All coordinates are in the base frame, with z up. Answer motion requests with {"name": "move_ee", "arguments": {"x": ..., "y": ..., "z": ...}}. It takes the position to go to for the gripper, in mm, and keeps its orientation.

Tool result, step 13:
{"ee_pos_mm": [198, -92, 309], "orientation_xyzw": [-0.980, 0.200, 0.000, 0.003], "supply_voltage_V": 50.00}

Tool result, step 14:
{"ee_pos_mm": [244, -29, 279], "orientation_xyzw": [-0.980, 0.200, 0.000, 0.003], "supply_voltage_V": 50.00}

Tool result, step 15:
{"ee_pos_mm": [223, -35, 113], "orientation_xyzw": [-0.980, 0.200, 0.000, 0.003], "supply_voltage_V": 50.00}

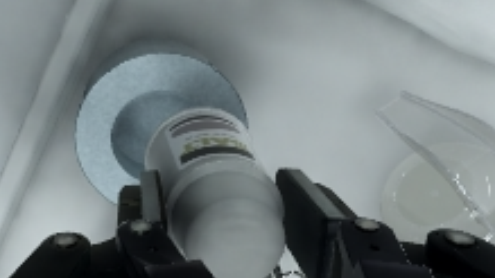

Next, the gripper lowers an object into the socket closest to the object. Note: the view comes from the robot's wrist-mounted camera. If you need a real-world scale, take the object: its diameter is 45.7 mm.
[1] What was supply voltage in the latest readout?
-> 50.00 V
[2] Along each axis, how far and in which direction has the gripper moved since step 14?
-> [-21, -6, -166]
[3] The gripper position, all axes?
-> [223, -35, 113]
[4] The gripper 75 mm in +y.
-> {"name": "move_ee", "arguments": {"x": 223, "y": 40, "z": 113}}
